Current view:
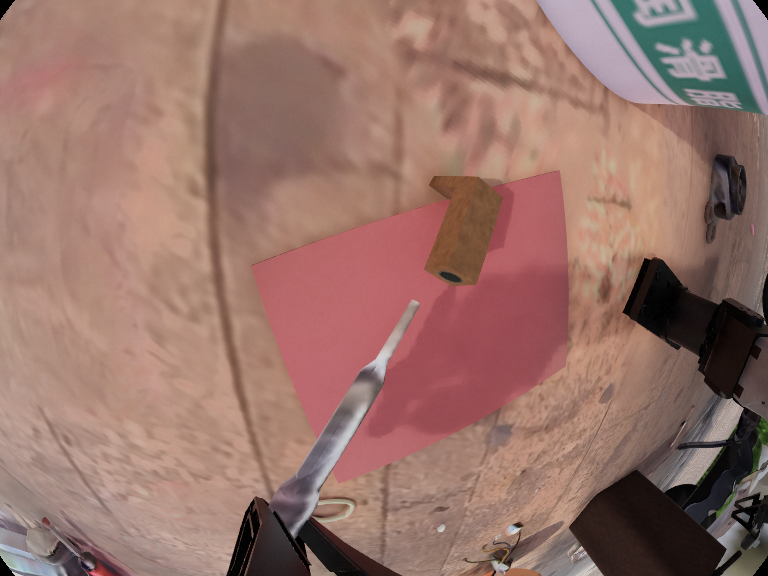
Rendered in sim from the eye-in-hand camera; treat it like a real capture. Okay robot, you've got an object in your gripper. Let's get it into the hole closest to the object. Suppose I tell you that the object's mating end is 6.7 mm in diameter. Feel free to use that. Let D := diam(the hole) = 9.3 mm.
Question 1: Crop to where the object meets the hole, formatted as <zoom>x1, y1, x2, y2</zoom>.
<zoom>330, 230, 500, 400</zoom>
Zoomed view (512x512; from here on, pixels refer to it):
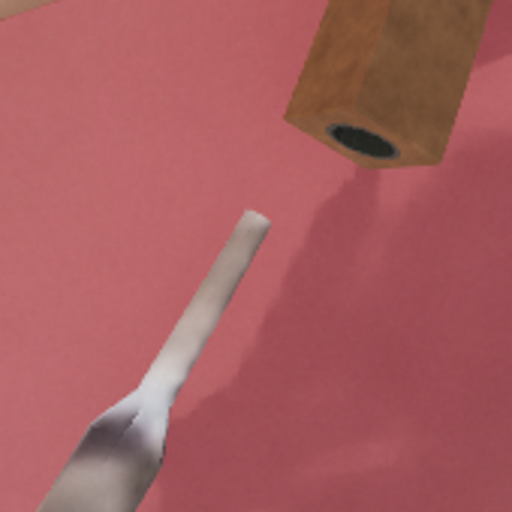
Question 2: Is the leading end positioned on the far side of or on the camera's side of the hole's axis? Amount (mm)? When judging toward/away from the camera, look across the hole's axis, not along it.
camera's side, 1 mm
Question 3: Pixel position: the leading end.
x=259, y=217
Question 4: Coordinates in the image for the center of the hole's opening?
x=363, y=142
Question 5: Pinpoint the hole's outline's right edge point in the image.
x=393, y=154
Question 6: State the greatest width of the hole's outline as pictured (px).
65 px
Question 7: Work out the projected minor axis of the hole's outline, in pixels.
21 px
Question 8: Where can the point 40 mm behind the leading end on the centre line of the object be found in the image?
x=107, y=475
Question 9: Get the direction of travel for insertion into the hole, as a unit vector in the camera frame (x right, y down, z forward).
[0.38, -0.90, 0.22]
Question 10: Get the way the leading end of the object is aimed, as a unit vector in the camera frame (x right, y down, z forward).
[0.50, -0.84, 0.19]
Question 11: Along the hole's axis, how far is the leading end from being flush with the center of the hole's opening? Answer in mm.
15 mm
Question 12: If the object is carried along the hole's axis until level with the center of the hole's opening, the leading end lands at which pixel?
x=298, y=116
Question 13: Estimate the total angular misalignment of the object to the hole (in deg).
8°
